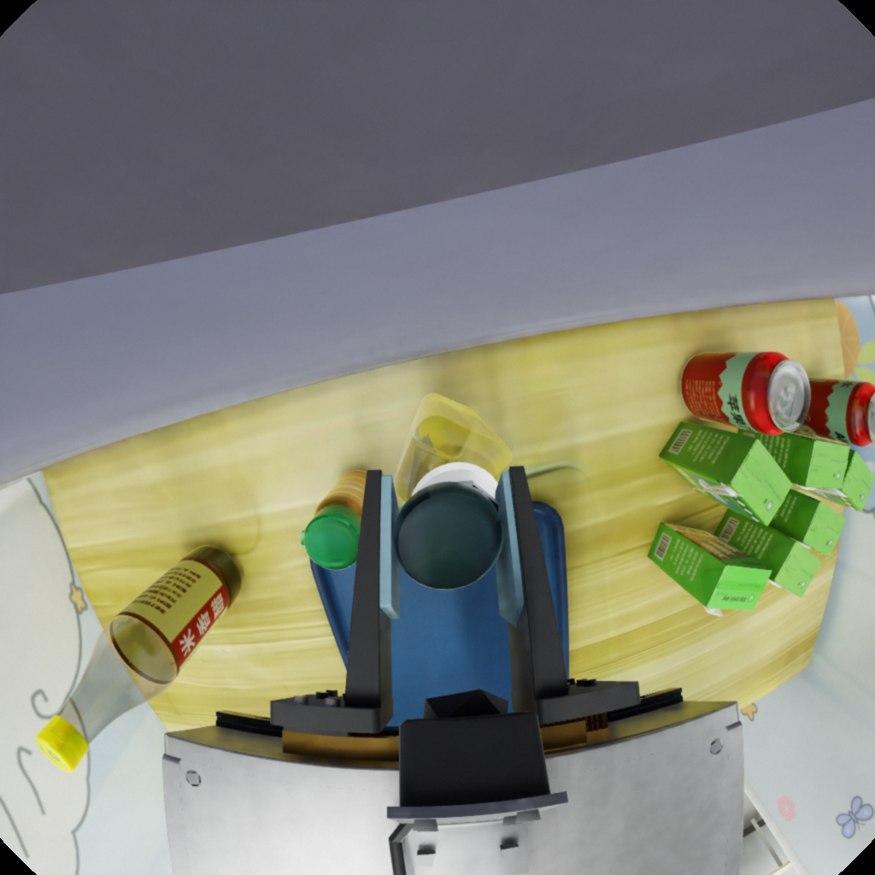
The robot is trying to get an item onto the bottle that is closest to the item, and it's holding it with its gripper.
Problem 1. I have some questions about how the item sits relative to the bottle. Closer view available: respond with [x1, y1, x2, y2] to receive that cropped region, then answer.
[360, 430, 530, 600]
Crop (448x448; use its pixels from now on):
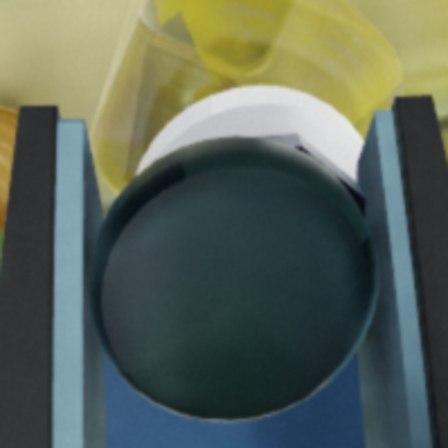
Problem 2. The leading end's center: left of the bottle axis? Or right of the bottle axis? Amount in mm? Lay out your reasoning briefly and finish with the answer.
Leading end at [231, 271], bottle at [264, 250]
Gap along the axis ≈ 4.2 mm
Pushed straight on, it lands at [229, 257]
Its miss has a component of 35.3 px left
Scale that way ≈ 8.48 px/mm
Offset = 35.3 / 8.48 = 4.2 mm
Answer: 4.2 mm left
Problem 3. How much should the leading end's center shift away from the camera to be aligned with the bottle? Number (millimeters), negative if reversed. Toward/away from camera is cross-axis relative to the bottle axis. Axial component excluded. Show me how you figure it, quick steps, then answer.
Leading end at [231, 271], bottle at [264, 250]
Gap along the axis ≈ 4.2 mm
Pushed straight on, it lands at [229, 257]
Its miss has a component of 1.6 px farther from the camera
Scale that way ≈ 7.76 px/mm
Offset = 1.6 / 7.76 = 0.2 mm
Answer: -0.2
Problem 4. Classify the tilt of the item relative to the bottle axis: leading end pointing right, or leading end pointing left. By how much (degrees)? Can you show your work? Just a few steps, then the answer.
Leading end at [231, 271]
10 mm back along its center line: [236, 300]
If it were straight, that would be at [235, 308]
The difference has a component of 2.3 px right
At about 9.48 px/mm, that's 2.3 / 9.48 = 0.2 mm
Its rear end leans asin(0.2 / 10) = 1° that way, so its leading end points left
Answer: 1° left
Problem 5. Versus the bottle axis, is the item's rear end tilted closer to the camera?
Yes
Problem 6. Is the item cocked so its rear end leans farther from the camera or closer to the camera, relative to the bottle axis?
Closer
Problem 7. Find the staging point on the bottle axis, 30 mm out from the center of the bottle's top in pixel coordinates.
[287, 371]
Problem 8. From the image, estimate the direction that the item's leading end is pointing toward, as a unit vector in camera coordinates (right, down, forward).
[-0.03, -0.08, 1.00]
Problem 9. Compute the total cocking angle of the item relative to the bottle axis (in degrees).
6
